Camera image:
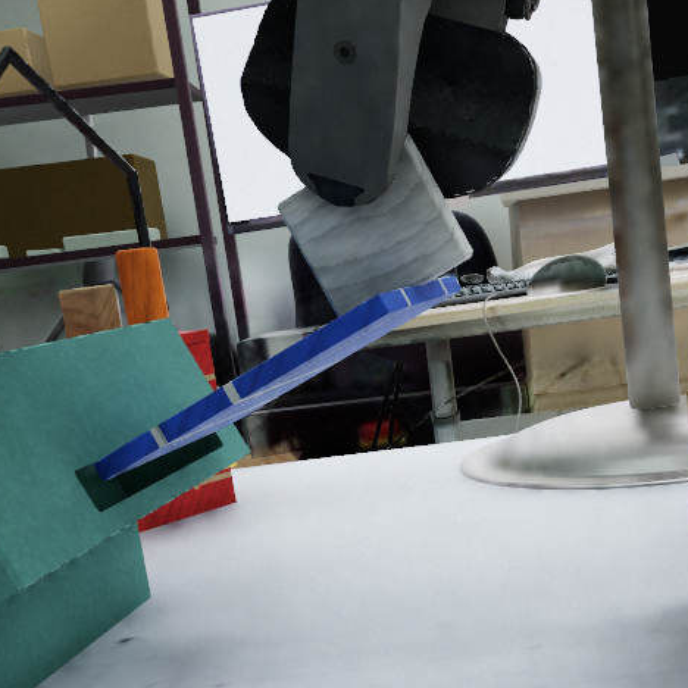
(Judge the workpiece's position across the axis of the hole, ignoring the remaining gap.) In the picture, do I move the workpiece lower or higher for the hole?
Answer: Move it lower in the picture.
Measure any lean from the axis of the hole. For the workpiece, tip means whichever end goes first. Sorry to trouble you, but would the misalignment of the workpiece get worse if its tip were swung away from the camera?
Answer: Yes
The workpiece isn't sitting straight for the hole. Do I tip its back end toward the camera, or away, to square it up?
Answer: Away
